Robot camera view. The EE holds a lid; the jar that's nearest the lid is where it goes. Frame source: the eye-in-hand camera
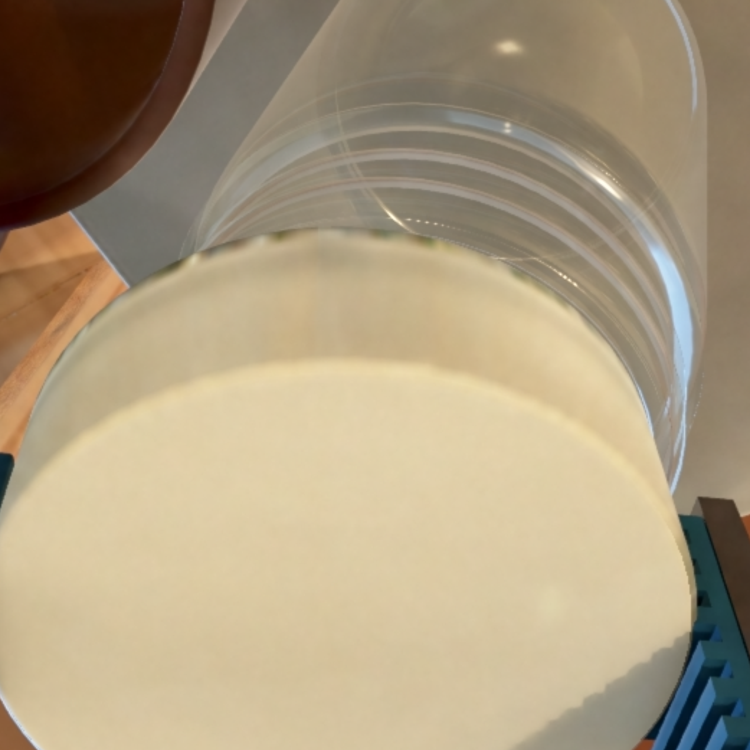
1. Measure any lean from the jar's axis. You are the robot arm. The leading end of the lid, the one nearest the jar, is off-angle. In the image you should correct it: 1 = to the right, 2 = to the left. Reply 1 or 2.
1

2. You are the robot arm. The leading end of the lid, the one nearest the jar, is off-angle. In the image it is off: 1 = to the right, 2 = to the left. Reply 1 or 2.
2

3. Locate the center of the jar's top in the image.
(400, 457)

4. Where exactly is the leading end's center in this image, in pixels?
(342, 504)

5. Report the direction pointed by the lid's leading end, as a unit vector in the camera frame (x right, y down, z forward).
[-0.04, -0.64, 0.76]

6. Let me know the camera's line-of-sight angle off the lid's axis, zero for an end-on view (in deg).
40.6°

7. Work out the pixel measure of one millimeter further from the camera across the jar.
7.4

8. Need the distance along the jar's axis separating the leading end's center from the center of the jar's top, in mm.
9 mm

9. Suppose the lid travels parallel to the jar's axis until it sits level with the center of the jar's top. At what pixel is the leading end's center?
(361, 450)

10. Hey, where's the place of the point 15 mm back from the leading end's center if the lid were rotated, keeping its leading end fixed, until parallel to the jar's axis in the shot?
(305, 611)
